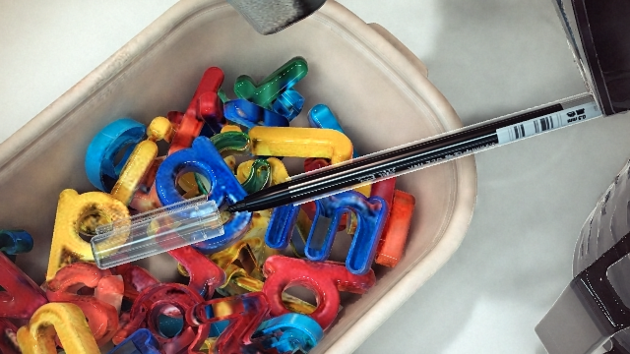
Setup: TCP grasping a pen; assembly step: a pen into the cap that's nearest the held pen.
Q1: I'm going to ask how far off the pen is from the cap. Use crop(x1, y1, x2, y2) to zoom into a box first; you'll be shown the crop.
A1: crop(180, 160, 310, 290)
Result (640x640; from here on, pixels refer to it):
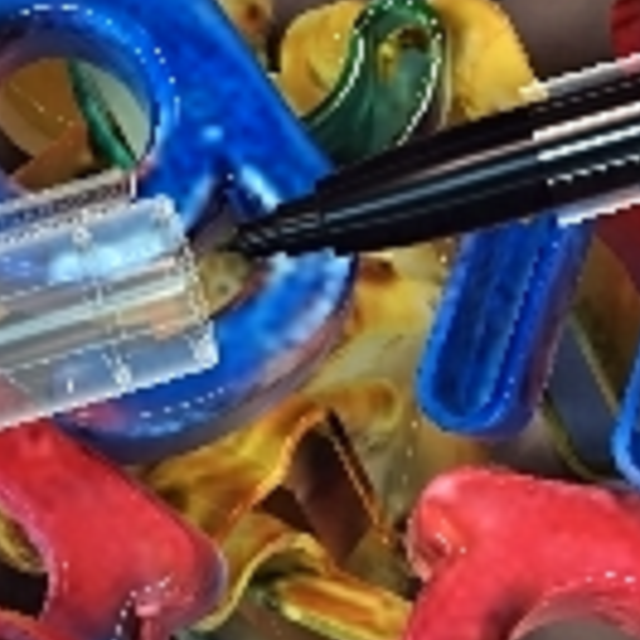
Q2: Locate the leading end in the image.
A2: [207, 253]
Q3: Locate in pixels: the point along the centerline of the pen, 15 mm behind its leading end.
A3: [460, 180]
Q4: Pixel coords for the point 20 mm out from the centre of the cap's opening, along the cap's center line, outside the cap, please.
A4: [523, 180]
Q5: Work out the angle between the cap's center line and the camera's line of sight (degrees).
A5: 85.9 degrees
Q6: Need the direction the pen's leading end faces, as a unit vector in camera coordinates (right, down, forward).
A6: [-0.96, 0.28, -0.03]
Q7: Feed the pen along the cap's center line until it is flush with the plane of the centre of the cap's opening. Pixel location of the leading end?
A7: [180, 261]
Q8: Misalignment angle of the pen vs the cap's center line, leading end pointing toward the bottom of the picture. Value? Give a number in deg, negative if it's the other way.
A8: -0.5
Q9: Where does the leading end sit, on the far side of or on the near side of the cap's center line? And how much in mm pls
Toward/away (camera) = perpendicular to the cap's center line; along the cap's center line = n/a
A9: Can't tell exactly from this view: probably between 17.0 mm to the near side and 0.0 mm. A closer look or another angle would help.
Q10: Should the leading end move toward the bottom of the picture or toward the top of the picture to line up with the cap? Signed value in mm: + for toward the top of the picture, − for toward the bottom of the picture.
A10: -1.2
